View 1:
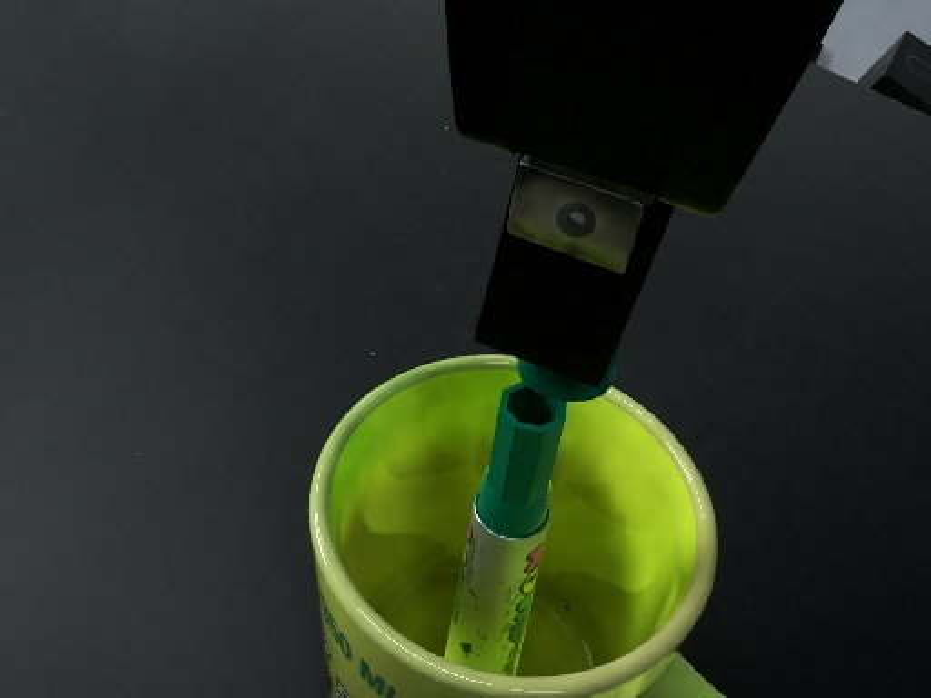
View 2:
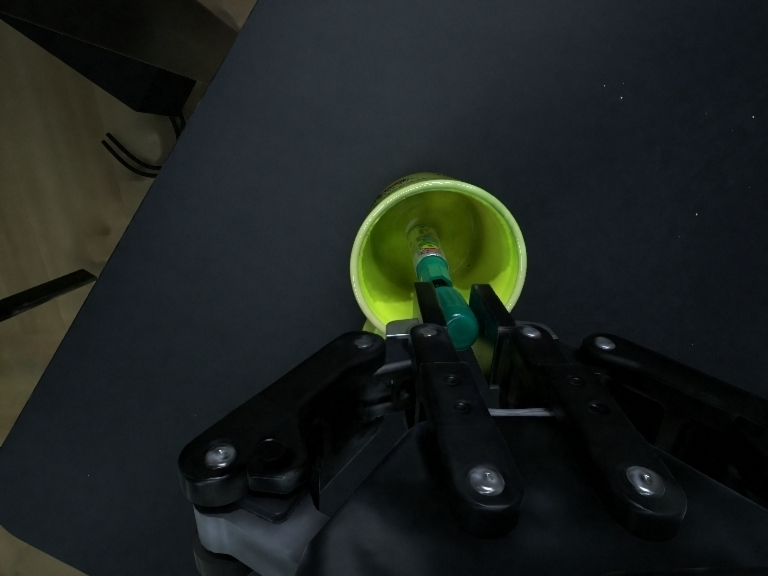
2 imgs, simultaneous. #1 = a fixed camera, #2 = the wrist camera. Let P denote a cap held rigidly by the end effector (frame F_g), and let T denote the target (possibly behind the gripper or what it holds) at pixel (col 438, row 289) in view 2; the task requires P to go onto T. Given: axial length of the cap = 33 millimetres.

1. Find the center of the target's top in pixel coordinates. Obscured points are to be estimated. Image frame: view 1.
(533, 405)

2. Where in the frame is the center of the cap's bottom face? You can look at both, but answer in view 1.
(566, 370)

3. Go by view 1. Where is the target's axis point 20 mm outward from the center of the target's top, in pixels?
(549, 323)

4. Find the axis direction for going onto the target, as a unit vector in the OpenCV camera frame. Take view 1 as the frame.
[-0.08, 0.74, 0.67]

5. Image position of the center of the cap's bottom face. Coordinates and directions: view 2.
(443, 307)

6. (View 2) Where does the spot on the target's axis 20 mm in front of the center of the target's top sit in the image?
(443, 305)

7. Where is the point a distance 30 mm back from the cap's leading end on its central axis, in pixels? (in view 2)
(457, 330)

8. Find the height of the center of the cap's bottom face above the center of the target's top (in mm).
9.6 mm

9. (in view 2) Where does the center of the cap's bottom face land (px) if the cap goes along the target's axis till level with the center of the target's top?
(441, 299)

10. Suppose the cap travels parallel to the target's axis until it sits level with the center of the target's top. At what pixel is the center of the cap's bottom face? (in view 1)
(557, 407)

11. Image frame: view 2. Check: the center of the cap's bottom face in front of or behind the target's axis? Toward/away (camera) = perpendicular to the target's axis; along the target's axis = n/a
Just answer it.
Behind

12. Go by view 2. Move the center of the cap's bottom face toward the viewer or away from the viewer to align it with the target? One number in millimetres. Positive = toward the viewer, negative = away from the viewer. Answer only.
+4.5

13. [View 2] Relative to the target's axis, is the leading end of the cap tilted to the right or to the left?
Left

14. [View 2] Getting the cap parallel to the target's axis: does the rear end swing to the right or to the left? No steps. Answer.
Left

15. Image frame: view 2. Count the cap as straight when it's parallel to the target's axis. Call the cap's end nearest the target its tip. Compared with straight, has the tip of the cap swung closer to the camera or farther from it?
farther

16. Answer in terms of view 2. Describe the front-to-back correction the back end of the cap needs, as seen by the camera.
Leaning away from the camera

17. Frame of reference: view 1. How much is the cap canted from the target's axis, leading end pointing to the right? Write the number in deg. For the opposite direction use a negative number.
+4

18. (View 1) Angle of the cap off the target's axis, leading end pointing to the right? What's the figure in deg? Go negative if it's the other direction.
+4
